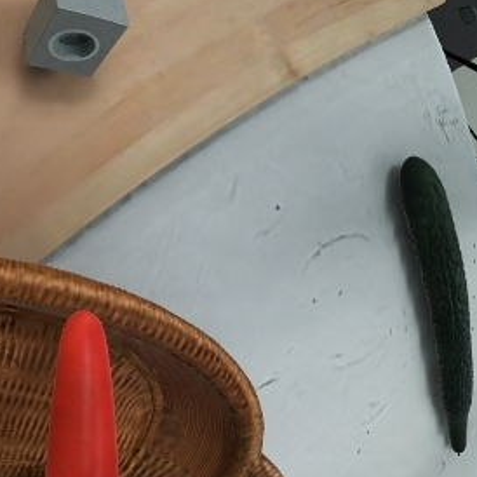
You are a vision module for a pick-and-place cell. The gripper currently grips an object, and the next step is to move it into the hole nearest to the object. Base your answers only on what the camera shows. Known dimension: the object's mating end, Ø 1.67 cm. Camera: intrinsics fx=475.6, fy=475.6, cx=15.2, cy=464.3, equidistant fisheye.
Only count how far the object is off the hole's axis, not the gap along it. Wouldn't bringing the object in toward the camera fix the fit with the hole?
Yes

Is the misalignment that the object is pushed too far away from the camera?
Yes

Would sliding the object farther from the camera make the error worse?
Yes

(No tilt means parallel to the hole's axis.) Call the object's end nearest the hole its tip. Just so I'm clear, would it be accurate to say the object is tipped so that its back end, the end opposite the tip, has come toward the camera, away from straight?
No

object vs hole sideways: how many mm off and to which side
4.6 mm, left

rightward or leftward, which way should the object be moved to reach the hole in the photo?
rightward
